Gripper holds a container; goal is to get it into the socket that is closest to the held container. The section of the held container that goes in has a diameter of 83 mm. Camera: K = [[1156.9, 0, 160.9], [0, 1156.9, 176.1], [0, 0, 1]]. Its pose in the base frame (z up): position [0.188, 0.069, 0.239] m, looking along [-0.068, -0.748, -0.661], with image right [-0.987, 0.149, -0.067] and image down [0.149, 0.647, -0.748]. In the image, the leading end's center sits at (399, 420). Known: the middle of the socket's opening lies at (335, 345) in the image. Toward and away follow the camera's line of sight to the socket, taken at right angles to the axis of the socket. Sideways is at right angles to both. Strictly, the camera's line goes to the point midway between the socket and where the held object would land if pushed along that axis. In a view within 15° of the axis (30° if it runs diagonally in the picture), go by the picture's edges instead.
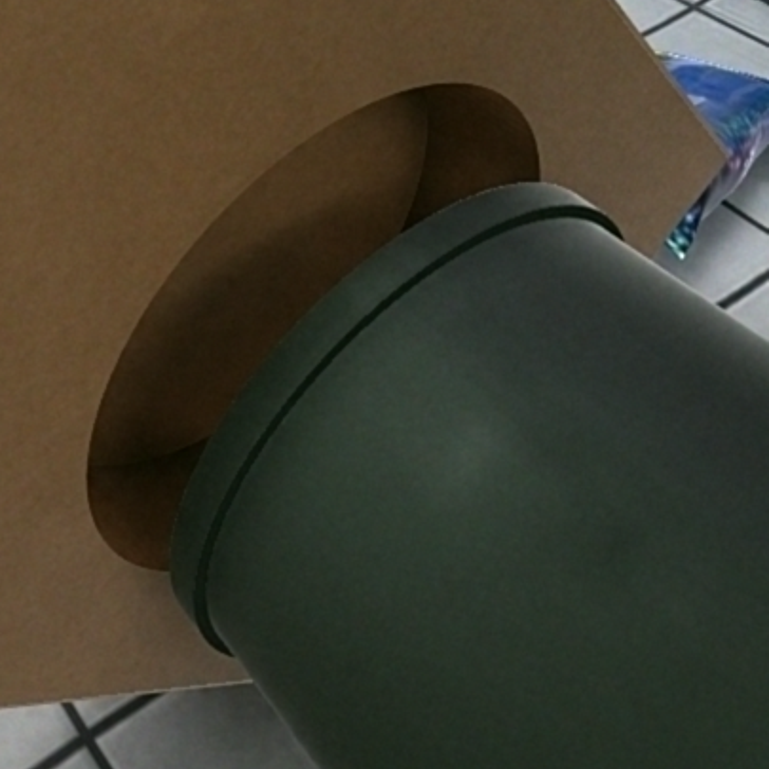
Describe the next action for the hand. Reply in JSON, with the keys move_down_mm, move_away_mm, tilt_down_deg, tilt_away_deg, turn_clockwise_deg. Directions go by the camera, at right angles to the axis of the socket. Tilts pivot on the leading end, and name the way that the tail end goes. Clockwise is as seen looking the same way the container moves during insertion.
{"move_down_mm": -1.8, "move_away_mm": -12.1, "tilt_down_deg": -1, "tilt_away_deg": 0, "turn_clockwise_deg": 0}
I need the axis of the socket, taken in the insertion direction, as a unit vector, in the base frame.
[0.45, -0.89, 0.00]
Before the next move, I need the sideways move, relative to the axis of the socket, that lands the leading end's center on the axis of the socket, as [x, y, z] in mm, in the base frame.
[4.0, 2.0, 11.4]
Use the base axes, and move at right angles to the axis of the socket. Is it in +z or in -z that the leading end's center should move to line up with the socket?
+z
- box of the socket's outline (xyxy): [87, 83, 540, 571]
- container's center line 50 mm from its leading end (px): (689, 695)
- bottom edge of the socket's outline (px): (138, 566)
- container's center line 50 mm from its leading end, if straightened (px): (696, 688)
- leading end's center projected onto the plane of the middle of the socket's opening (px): (354, 379)
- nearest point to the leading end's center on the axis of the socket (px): (381, 387)
